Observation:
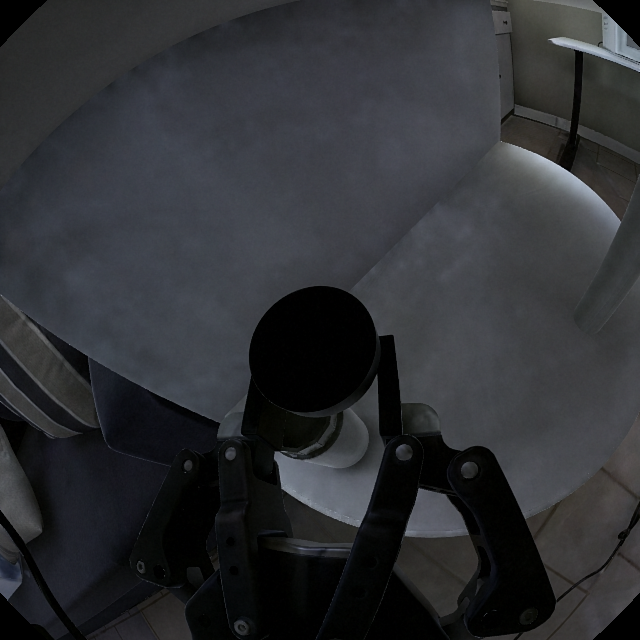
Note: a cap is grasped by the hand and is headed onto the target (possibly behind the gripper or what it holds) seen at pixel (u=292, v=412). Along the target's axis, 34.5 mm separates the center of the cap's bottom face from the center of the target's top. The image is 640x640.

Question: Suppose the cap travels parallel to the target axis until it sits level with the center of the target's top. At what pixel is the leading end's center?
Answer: [342, 386]
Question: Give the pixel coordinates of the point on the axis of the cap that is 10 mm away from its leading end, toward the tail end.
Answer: [309, 344]
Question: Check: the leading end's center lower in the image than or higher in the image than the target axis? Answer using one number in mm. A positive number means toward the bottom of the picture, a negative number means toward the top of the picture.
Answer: -10.7
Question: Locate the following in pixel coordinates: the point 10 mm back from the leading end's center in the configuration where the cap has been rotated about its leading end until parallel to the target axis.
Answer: [309, 342]
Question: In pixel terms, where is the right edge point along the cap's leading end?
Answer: [381, 345]
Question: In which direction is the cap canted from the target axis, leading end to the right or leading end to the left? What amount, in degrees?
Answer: 0°
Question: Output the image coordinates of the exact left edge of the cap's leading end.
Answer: [263, 362]
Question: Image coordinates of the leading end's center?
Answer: [318, 355]
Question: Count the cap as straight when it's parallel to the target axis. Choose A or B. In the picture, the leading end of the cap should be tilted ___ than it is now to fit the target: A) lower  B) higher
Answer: A
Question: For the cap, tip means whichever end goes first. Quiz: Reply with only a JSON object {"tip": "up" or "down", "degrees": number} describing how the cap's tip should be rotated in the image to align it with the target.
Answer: {"tip": "down", "degrees": 5}
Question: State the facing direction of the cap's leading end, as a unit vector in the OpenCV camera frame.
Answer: [0.31, 0.45, 0.84]
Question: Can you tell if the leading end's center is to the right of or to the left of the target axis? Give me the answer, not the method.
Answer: Right
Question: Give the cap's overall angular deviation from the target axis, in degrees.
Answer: 5
